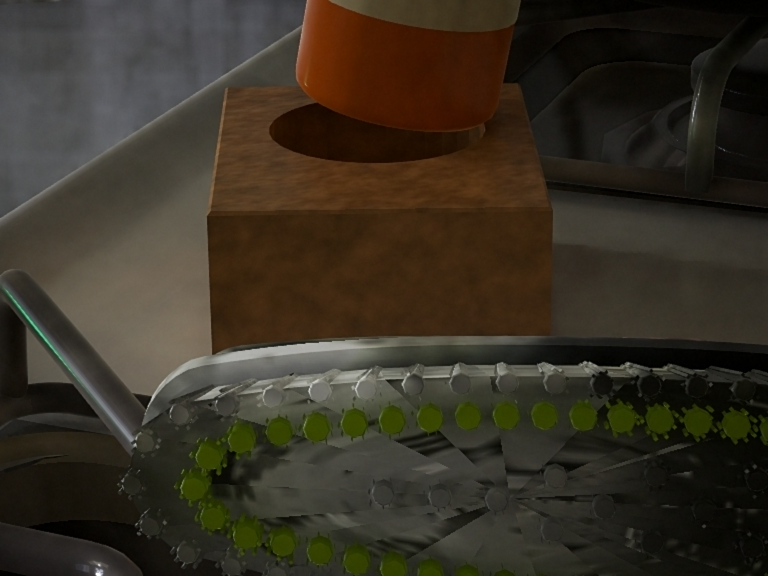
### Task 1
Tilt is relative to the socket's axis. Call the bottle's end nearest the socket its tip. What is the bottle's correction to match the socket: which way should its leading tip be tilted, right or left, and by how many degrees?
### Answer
Right, 10 degrees
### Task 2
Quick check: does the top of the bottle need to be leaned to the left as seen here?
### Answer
Yes.
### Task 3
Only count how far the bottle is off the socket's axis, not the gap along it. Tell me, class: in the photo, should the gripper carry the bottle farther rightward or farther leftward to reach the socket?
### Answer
It should carry it farther leftward.
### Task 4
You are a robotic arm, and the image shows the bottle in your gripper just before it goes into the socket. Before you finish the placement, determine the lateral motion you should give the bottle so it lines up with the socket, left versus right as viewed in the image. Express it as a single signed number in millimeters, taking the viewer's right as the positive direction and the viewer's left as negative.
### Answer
-4.1 mm
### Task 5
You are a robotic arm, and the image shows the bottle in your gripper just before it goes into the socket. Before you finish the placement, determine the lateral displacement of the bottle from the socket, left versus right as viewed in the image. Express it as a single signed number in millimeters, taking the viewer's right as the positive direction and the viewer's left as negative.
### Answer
+4.1 mm
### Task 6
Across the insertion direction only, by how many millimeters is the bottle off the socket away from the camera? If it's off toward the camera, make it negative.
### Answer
+8.2 mm
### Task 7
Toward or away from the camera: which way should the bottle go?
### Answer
Toward the camera
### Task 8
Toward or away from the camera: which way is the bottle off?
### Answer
Away from the camera
